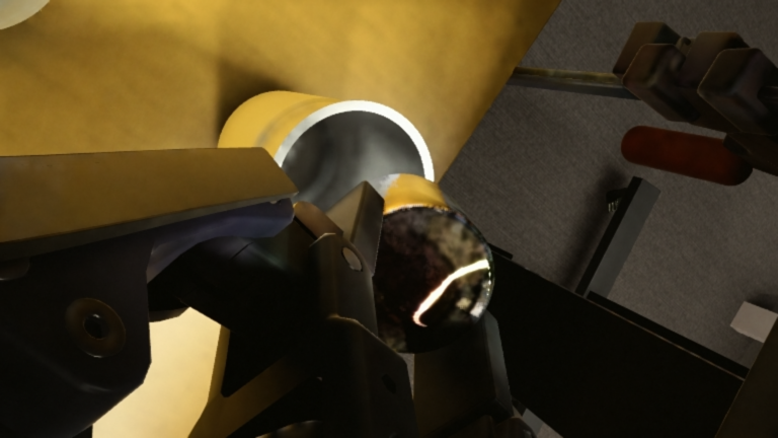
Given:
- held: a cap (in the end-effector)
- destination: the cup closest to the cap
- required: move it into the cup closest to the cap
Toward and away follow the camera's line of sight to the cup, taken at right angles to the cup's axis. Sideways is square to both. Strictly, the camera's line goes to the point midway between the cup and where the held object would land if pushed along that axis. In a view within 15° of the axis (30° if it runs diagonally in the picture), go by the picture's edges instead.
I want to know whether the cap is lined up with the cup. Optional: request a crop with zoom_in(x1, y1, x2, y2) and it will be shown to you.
zoom_in(210, 40, 540, 370)
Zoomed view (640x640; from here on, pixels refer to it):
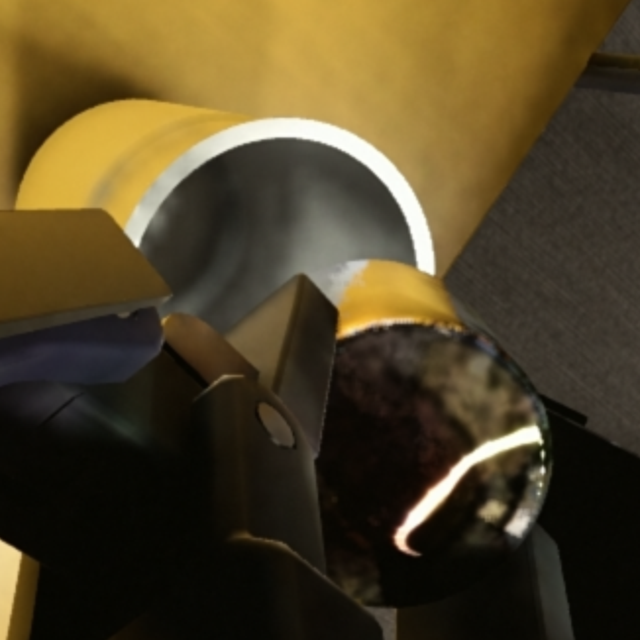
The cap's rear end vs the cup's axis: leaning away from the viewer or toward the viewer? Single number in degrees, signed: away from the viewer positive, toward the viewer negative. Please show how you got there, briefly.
Leading end at (365, 387)
30 mm back along its center line: (400, 477)
If it were straight, that would be at (480, 455)
The difference has a component of 50.4 px toward the viewer
At about 6.77 px/mm, that's 50.4 / 6.77 = 7.4 mm
Its rear end leans asin(7.4 / 30) = 14° that way, so its leading end points away from the viewer
Answer: -14
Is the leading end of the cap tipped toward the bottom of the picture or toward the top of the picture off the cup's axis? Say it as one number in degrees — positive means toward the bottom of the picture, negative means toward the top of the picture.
-13
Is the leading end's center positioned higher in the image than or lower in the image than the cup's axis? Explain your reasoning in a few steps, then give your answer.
Leading end at (365, 387), cup at (278, 296)
Gap along the axis ≈ 33.8 mm
Pushed straight in, it lands at (271, 331)
Its miss has a component of 34.6 px toward the bottom of the picture
Scale that way ≈ 6.09 px/mm
Offset = 34.6 / 6.09 = 5.7 mm
Answer: lower
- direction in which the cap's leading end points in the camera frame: [-0.12, -0.32, 0.94]
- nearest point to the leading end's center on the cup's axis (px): (374, 346)
